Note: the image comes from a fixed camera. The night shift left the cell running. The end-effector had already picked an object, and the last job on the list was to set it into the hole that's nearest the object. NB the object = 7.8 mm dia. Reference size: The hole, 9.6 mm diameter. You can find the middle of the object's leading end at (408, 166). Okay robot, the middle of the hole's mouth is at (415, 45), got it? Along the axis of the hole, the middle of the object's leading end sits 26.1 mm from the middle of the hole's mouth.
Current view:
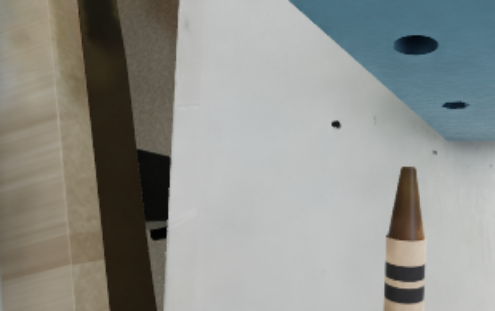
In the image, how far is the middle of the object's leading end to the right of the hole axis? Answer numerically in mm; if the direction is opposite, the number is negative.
-0.4
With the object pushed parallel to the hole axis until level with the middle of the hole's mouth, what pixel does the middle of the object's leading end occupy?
(413, 41)
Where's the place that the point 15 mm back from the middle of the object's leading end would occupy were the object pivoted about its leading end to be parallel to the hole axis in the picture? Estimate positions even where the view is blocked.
(405, 245)
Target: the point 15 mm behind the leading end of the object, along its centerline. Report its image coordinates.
(405, 243)
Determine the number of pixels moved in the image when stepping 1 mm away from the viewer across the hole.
2.1
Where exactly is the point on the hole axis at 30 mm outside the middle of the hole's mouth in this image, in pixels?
(410, 187)
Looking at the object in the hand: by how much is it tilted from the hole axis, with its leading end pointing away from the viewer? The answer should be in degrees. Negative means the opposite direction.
-7
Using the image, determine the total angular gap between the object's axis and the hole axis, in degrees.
7°
